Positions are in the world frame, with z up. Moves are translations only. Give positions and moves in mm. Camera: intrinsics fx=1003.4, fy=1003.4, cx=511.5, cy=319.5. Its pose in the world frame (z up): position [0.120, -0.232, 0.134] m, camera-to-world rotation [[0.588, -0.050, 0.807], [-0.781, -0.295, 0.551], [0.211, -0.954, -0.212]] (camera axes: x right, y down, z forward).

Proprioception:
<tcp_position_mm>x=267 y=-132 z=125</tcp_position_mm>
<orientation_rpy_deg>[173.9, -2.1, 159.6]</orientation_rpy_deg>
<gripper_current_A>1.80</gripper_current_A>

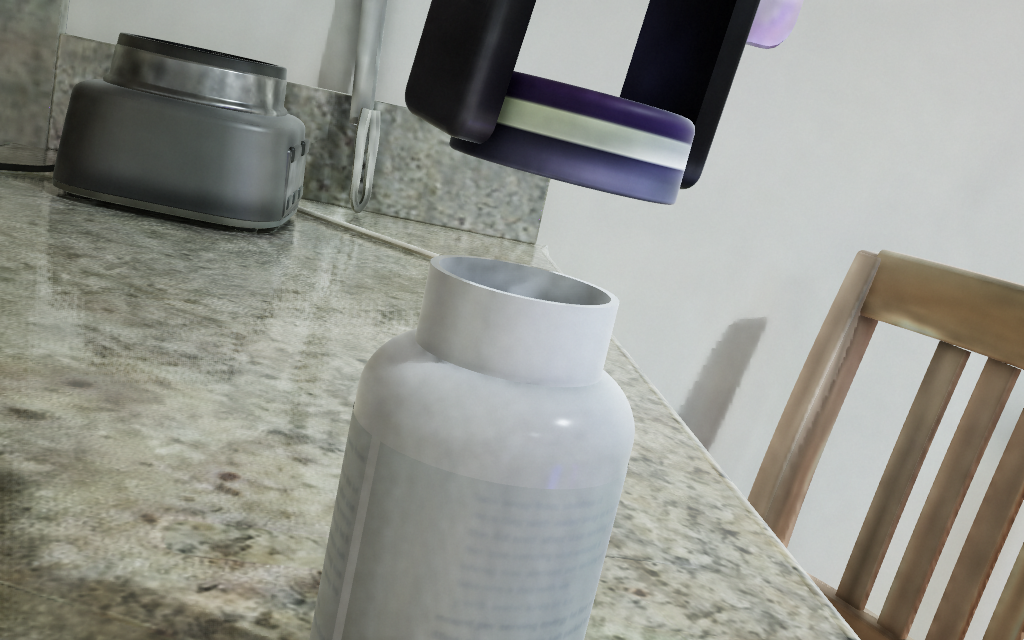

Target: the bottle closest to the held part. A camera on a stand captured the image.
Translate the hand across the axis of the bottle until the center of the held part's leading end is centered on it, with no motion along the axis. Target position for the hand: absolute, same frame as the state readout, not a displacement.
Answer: x=266 y=-130 z=125
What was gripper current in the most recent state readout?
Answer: 1.80 A
